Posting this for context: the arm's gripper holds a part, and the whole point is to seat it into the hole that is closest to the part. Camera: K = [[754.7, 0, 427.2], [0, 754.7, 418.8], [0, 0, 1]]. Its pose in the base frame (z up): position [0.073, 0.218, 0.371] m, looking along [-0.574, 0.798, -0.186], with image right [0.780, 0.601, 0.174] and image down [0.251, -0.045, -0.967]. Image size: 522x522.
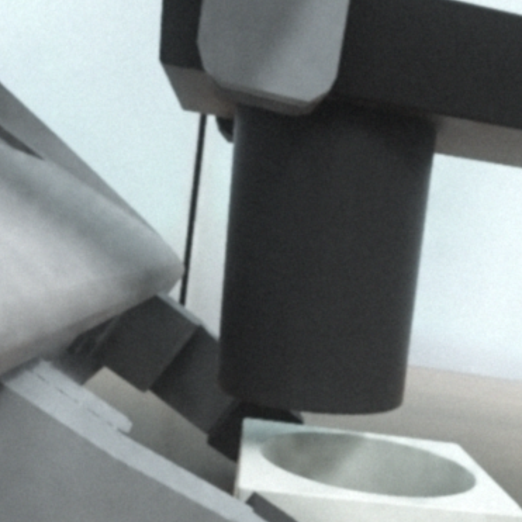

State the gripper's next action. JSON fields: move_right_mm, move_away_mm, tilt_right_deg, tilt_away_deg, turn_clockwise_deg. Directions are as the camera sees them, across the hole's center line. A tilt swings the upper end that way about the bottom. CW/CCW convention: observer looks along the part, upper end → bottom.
{"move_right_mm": 13.1, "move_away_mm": -7.7, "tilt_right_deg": 3, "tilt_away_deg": 1, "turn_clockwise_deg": 0}
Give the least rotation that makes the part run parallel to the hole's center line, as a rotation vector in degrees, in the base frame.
[-2, 1, 0]
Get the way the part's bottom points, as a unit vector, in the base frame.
[0.02, 0.04, -1.00]
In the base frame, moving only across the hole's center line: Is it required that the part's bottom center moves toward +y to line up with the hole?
Yes
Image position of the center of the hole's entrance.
(369, 461)
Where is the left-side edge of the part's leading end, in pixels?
(216, 383)
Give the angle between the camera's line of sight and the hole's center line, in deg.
75.4 deg
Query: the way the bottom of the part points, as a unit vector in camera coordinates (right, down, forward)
[-0.13, 0.97, 0.20]
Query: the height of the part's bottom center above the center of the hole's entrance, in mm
10 mm
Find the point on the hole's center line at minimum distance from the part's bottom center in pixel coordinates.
(378, 411)
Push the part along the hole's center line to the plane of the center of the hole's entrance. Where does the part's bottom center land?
(303, 441)
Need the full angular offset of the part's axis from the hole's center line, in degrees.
2.8 deg
